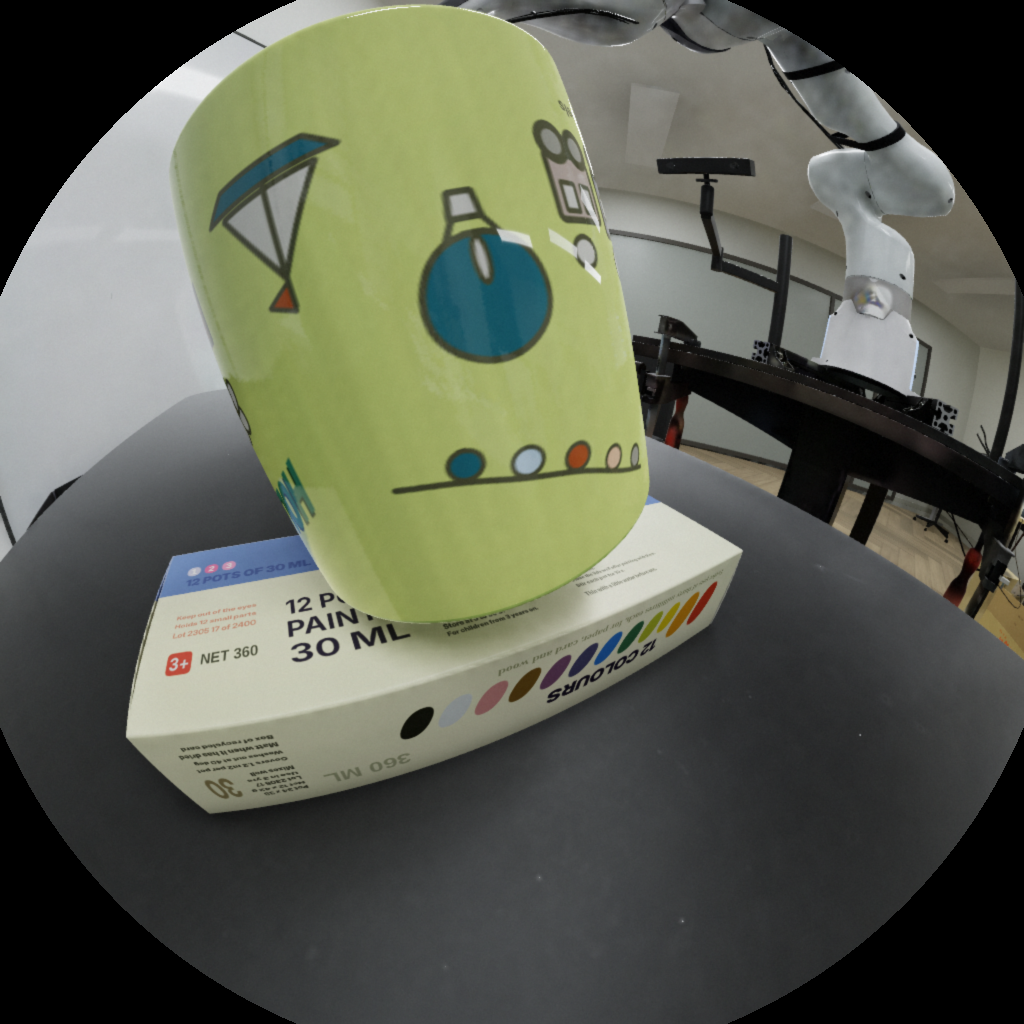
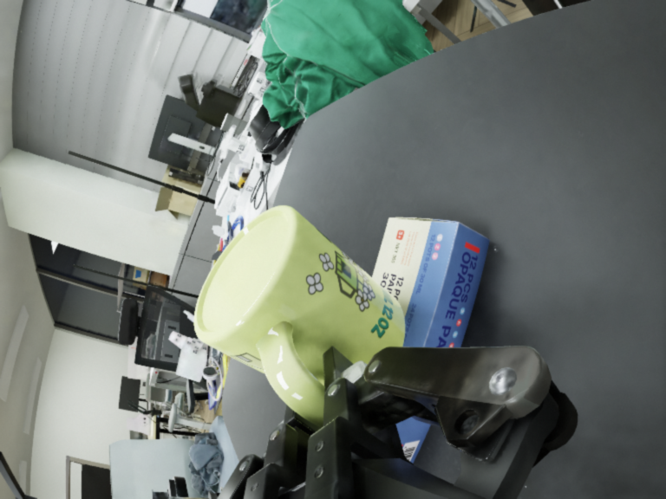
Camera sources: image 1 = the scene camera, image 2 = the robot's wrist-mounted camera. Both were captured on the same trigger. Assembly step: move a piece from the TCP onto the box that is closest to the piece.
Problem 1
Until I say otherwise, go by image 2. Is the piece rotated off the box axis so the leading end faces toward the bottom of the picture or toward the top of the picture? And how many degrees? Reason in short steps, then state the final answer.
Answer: Leading end at (350, 342)
50 mm back along its center line: (298, 309)
If it were straight, that would be at (283, 333)
The difference has a component of 25.4 px toward the top of the picture
At about 1.67 px/mm, that's 25.4 / 1.67 = 15.2 mm
Its tail end leans asin(15.2 / 50) = 18° that way, so its leading end points toward the bottom of the picture
Answer: 18° down
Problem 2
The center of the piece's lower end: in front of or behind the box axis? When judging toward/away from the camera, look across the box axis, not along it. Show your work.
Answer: Image 2: leading end at (350, 342), box at (379, 354)
Image 1: leading end at (477, 495), box at (481, 561)
Let g be the gap along the axis, d the offset away from image 2's camera, and s the offset downward in image 2
s ≈ -6.5 mm
In image 2 it looks 20.4 mm out along the axis: 0.74 g + 0.67 d + 0.01 s = 20.4
In image 1 it looks 16.7 mm out along the axis: 0.83 g - 0.38 d + 0.41 s = 16.7
Solving: g = 24.8 mm, d = 3.2 mm
Answer: behind
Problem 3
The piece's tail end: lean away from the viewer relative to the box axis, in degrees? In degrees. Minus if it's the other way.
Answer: -11
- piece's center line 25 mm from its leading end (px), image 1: (447, 404)
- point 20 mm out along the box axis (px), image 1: (485, 501)
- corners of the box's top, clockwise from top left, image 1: (168, 554), (627, 482), (744, 549), (119, 738)
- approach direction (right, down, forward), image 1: [-0.10, 0.89, 0.44]
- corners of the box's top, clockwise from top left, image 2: (388, 215), (459, 219), (363, 493), (318, 441)
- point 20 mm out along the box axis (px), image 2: (357, 353)
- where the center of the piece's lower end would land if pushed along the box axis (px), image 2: (377, 345)
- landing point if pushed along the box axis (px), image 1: (472, 574)
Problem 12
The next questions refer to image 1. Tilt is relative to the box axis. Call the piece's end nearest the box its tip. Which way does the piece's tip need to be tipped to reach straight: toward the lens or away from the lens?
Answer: Toward the lens, by 6°.
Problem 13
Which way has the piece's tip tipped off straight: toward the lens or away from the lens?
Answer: Away from the lens, by 6°.
